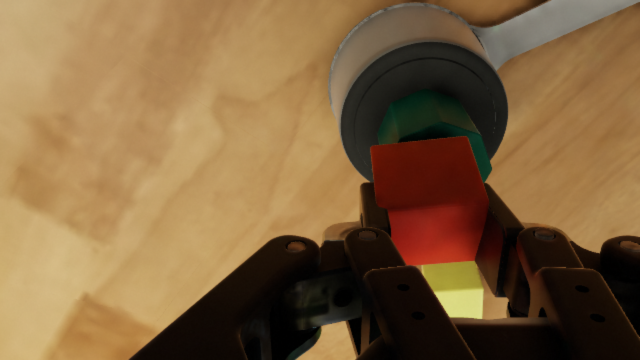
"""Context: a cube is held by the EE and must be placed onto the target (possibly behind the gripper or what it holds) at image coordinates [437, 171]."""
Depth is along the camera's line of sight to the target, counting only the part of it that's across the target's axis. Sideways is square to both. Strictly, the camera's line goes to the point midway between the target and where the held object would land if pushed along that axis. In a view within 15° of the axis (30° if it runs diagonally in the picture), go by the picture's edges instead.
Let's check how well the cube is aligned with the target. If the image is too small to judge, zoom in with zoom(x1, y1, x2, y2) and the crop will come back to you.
zoom(310, 30, 580, 300)
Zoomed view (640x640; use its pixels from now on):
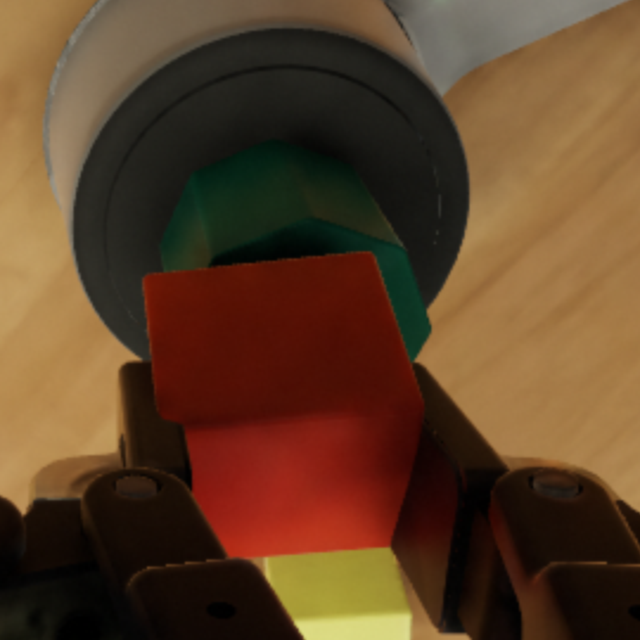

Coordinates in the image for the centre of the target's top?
[302, 336]

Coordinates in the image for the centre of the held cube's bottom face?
[257, 333]

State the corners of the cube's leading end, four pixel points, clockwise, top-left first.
[141, 270], [373, 246], [364, 390], [155, 409]

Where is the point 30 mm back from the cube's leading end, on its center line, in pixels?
[287, 477]

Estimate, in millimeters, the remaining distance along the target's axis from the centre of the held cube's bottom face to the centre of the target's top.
4.0 mm

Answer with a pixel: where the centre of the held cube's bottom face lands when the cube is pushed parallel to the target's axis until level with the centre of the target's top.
[254, 321]

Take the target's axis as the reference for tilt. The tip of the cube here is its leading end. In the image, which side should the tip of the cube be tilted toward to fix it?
Left

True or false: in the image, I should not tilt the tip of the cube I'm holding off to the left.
False

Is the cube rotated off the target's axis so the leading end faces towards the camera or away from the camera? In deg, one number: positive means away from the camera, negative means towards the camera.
-12

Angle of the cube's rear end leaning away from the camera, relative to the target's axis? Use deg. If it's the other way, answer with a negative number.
12

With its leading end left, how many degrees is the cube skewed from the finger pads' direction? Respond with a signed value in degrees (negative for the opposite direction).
0

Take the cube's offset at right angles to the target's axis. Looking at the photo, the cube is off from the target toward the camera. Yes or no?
Yes

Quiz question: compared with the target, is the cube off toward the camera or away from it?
Toward it

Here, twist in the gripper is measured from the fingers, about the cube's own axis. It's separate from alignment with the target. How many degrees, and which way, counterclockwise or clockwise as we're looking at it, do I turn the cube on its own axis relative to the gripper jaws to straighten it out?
7 degrees clockwise

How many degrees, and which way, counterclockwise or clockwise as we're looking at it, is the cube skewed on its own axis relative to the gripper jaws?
7 degrees counterclockwise
